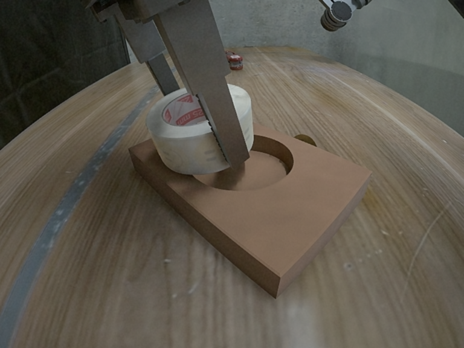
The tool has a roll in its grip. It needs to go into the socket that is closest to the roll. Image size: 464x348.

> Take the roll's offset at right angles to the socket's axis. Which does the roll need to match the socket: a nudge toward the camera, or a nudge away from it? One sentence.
It needs a nudge toward the camera.
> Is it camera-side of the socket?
No.
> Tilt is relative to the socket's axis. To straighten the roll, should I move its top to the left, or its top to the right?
Top to the right
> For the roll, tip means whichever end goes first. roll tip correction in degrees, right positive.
-6
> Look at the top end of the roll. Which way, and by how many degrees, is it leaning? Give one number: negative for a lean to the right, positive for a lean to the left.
+6°
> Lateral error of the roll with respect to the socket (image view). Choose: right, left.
Left
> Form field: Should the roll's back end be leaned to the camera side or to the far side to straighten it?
The back end should be leaned 11° to the far side.
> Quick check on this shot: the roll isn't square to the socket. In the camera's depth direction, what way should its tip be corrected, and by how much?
Toward the camera, 11°
